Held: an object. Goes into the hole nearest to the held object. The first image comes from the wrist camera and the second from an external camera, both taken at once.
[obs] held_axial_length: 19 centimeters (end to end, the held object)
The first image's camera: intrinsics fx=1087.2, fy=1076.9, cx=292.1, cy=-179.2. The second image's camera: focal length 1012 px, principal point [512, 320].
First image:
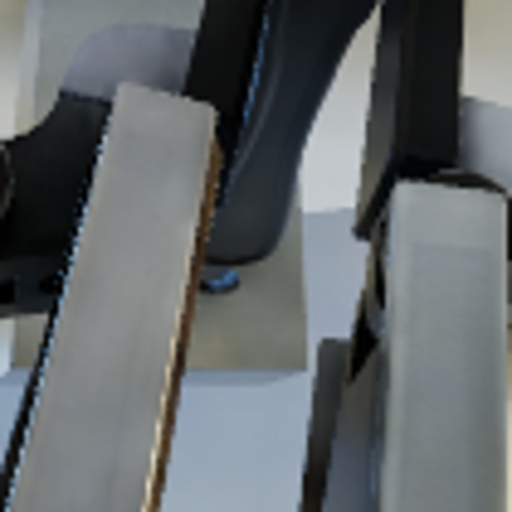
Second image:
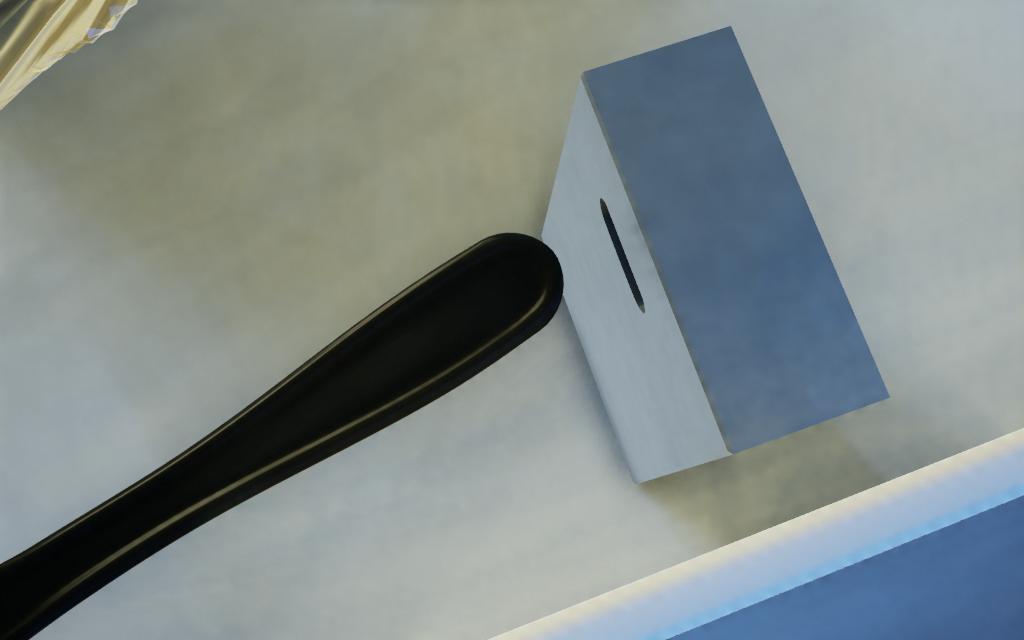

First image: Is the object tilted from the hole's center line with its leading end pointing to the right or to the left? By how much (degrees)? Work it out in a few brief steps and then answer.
Leading end at [228, 261]
50 mm back along its center line: [252, 177]
If it were straight, that would be at [319, 204]
The difference has a component of 64.1 px to the left
At about 5.15 px/mm, that's 64.1 / 5.15 = 12.4 mm
Its back end leans asin(12.4 / 50) = 14° that way, so its leading end points to the right
Final answer: Right, 14°
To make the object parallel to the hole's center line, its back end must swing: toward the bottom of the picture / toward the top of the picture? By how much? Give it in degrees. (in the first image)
Down, 5°
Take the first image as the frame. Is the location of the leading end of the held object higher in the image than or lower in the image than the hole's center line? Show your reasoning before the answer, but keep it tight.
Leading end at [228, 261], hole at [193, 278]
Gap along the axis ≈ 10.8 mm
Pushed straight in, it lands at [212, 271]
Its miss has a component of 8.8 px toward the top of the picture
Scale that way ≈ 4.72 px/mm
Offset = 8.8 / 4.72 = 1.9 mm
Final answer: Higher
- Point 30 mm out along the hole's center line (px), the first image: [239, 249]
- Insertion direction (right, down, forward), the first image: [-0.38, 0.52, 0.76]
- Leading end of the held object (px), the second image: [554, 254]
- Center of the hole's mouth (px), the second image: [621, 255]
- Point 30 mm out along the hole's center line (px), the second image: [459, 310]
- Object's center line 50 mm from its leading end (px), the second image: [316, 412]
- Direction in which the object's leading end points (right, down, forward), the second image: [0.83, -0.55, 0.06]
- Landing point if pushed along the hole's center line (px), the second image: [611, 235]
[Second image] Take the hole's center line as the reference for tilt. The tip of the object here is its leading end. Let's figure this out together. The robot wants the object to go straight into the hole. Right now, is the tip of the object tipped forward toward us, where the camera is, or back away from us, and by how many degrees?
Forward toward us, 2 degrees.
